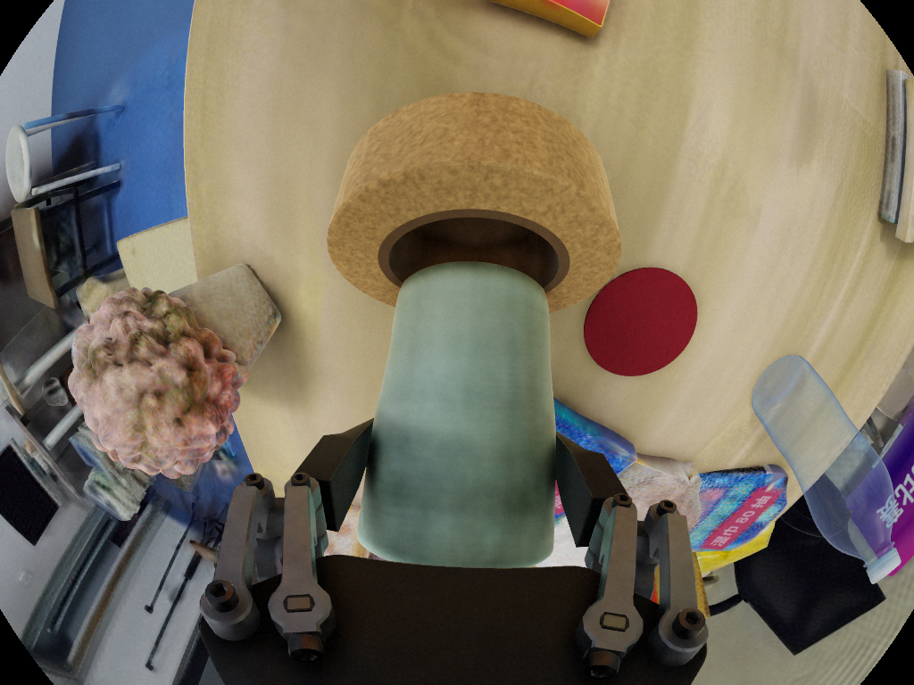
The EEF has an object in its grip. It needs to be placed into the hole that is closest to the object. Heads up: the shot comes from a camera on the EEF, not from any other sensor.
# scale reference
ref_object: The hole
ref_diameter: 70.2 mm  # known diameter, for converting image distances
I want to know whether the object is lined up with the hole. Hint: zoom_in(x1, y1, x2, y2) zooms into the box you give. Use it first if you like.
zoom_in(190, 60, 720, 590)
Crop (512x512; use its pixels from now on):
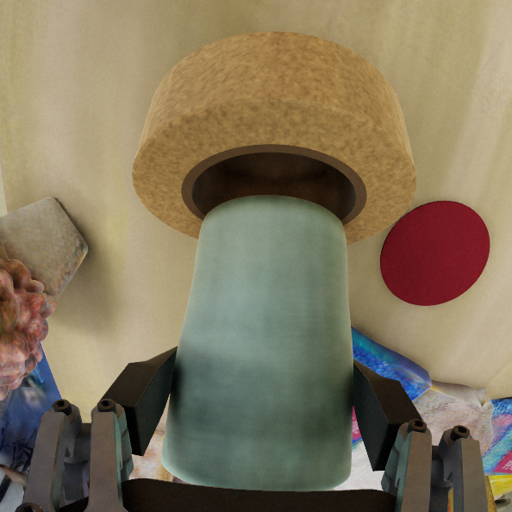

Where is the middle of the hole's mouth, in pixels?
(273, 201)

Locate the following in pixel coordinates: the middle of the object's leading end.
(273, 224)

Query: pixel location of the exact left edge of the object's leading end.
(207, 221)

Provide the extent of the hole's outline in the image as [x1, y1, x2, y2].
[191, 152, 356, 235]

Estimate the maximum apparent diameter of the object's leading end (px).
134 px

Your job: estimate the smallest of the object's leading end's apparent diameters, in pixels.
55 px

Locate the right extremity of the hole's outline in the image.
(354, 206)

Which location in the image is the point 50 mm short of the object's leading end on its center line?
(266, 332)

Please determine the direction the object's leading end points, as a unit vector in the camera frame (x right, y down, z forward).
[0.07, -0.96, 0.27]

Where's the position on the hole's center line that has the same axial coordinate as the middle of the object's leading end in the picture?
(273, 207)

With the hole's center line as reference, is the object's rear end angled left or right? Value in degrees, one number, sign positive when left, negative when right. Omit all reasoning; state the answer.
1

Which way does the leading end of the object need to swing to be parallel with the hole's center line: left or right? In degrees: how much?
left, 1°

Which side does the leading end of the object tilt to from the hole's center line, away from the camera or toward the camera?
toward

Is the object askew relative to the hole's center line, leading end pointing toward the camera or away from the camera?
toward

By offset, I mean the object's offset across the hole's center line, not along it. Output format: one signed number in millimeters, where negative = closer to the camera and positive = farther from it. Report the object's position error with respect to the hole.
17

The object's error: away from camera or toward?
Away from the camera.
